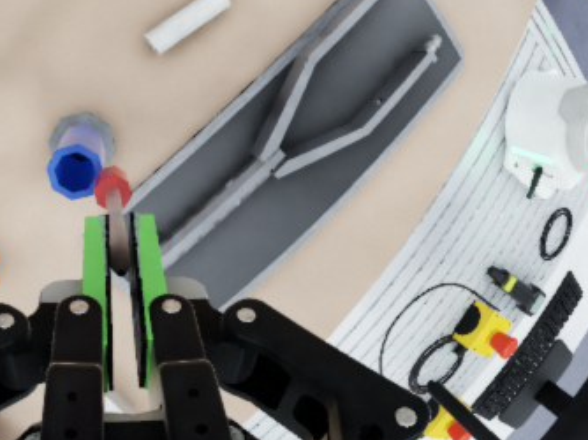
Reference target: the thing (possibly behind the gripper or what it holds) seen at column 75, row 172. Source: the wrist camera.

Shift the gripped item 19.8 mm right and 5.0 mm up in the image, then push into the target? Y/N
No. That move goes the wrong way. Move the gripped item 19.8 mm left and 5.0 mm up in the image. Then guide it straight in.

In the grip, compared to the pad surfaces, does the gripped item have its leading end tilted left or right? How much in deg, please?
left, 1°
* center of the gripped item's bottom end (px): (111, 182)
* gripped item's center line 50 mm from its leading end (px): (114, 212)
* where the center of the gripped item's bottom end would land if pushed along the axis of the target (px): (111, 181)
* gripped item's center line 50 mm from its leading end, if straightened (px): (113, 212)
